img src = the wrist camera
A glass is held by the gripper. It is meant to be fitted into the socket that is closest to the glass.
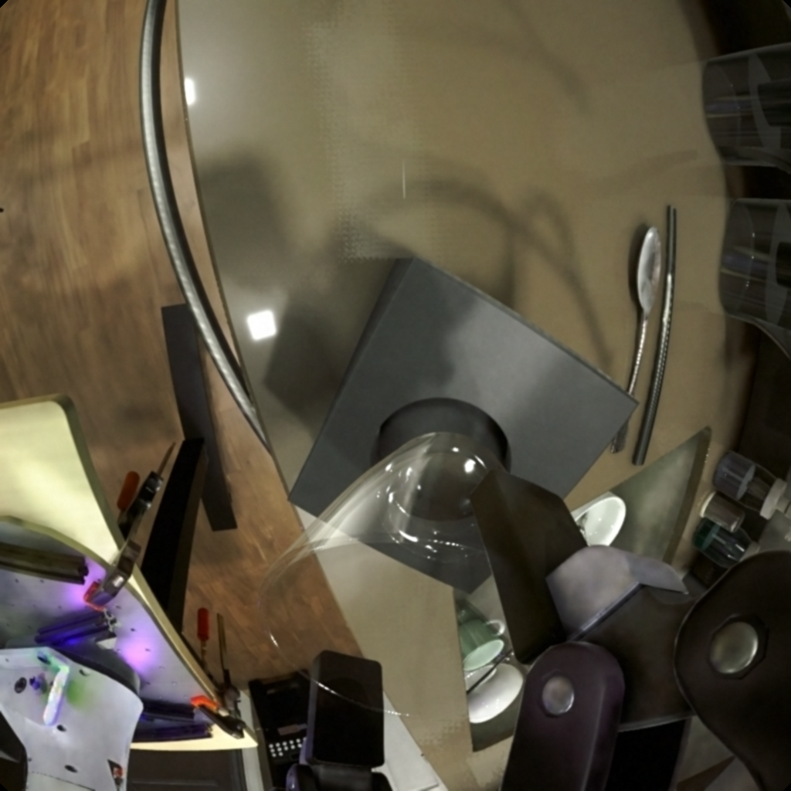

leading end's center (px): (444, 484)
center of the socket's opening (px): (440, 465)
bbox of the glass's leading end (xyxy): [386, 430, 503, 529]
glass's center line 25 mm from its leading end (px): (438, 525)
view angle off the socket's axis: 29.8°
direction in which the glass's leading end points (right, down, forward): [0.19, -0.33, 0.92]
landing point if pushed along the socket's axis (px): (444, 480)
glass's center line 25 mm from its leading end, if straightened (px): (439, 524)
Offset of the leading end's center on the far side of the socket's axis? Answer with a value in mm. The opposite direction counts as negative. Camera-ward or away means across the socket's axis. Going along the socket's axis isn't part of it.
6.7
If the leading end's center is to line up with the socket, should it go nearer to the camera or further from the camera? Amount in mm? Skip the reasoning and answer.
nearer, 6.7 mm
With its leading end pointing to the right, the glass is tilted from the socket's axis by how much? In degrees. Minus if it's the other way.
0.9
